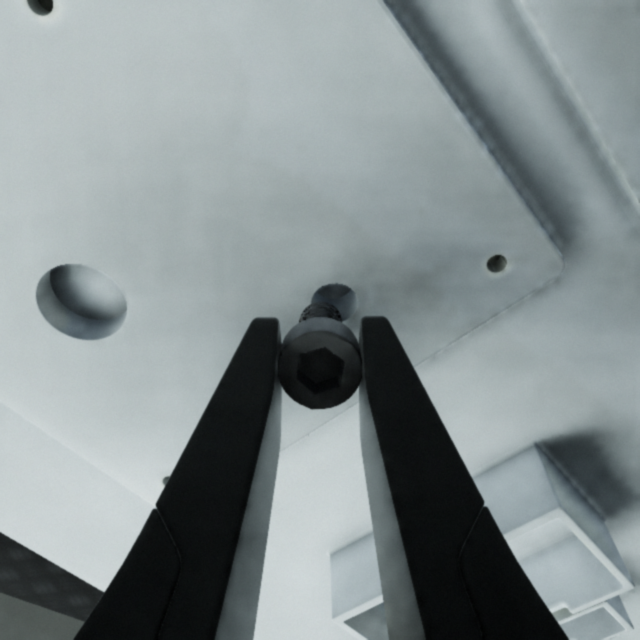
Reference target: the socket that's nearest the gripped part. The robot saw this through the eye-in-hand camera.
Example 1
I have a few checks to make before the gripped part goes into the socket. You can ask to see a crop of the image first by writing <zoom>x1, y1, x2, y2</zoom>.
<zoom>190, 200, 460, 470</zoom>
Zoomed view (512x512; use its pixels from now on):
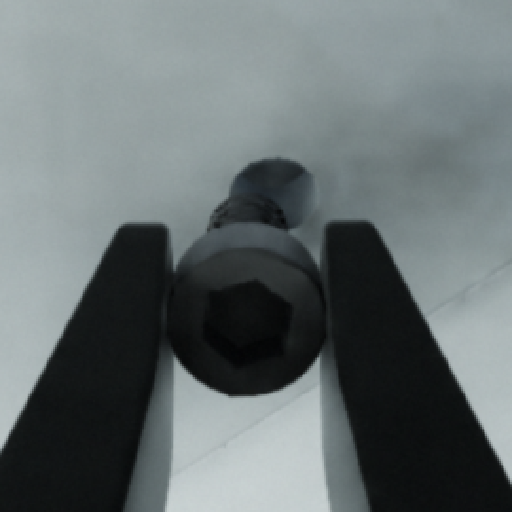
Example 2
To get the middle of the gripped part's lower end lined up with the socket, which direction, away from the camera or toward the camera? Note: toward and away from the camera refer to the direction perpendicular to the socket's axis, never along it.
Toward
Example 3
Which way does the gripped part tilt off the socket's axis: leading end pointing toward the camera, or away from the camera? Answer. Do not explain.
Away
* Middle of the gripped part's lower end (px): (248, 231)
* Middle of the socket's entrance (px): (274, 196)
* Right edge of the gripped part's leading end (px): (288, 229)
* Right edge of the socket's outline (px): (317, 194)
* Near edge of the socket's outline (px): (272, 159)
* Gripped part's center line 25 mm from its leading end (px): (247, 311)
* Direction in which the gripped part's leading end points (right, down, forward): [0.00, -0.26, 0.97]
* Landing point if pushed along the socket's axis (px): (247, 215)
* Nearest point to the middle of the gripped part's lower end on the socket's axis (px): (275, 211)
